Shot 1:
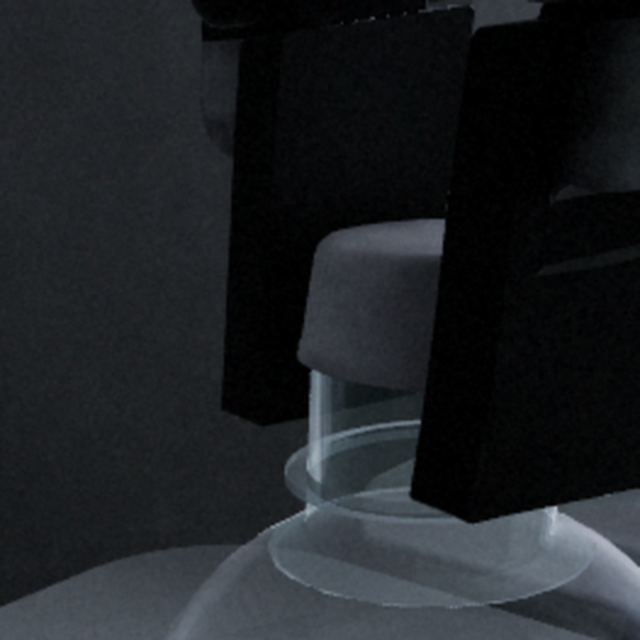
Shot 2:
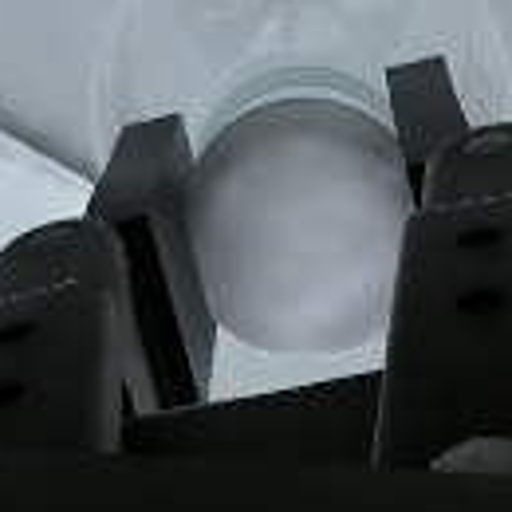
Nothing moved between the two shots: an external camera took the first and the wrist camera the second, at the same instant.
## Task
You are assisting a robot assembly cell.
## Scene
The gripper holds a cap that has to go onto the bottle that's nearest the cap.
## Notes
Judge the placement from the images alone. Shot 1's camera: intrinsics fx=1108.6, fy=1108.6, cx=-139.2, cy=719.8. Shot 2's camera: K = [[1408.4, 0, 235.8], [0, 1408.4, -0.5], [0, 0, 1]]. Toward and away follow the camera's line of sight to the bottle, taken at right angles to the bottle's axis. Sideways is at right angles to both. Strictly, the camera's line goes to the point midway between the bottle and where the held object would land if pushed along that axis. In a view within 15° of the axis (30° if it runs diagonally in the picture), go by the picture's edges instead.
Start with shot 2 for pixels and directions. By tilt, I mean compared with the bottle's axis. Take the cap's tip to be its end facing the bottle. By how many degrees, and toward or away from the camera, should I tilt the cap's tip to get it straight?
6.2 degrees, away from the camera.
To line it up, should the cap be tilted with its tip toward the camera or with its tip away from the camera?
Tilt it 6.2° with its tip away from the camera.
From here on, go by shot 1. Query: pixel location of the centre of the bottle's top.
[430, 459]
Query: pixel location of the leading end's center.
[445, 358]
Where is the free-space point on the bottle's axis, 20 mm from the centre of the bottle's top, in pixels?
[450, 256]
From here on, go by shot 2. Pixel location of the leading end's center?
[305, 209]
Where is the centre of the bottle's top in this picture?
[305, 180]
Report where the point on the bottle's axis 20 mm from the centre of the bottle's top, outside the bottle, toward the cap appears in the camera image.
[309, 233]
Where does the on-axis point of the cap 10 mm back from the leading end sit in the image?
[306, 247]
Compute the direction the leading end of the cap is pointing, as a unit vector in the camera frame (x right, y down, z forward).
[0.03, -0.27, 0.96]
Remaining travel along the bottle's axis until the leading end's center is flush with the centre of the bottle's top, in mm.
10.5 mm
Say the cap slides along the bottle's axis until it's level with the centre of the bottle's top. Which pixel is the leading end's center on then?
[303, 183]
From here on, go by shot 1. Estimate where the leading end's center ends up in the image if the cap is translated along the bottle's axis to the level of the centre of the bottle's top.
[435, 460]
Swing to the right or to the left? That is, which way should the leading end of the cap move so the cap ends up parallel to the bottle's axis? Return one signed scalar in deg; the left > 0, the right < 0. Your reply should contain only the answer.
-5.7
